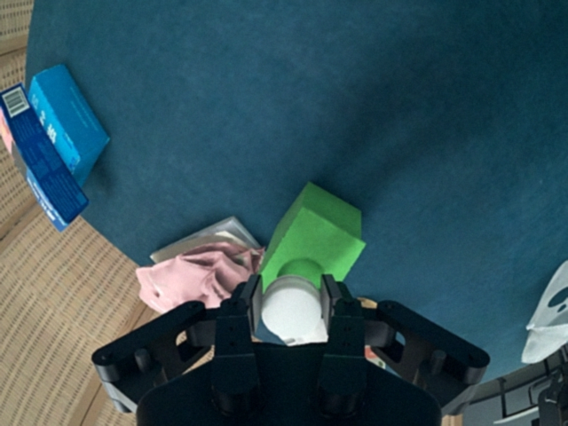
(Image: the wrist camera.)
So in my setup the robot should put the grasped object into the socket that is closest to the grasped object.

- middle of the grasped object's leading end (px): (291, 301)
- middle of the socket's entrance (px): (301, 281)
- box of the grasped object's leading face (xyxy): [262, 274, 320, 325]
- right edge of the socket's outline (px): (326, 279)
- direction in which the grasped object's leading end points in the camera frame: [0.03, -0.09, 1.00]
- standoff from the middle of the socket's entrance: 31.4 mm
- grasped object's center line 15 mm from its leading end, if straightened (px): (291, 311)
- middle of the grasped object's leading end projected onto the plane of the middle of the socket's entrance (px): (291, 283)
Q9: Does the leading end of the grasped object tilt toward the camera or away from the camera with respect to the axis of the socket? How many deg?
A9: 0°
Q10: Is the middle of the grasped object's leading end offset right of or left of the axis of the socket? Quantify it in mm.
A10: left, 7.8 mm
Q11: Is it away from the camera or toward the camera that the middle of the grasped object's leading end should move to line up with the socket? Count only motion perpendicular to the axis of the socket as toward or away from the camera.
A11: toward
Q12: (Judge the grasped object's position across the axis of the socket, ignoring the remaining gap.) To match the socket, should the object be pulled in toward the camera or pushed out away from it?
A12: Pulled in
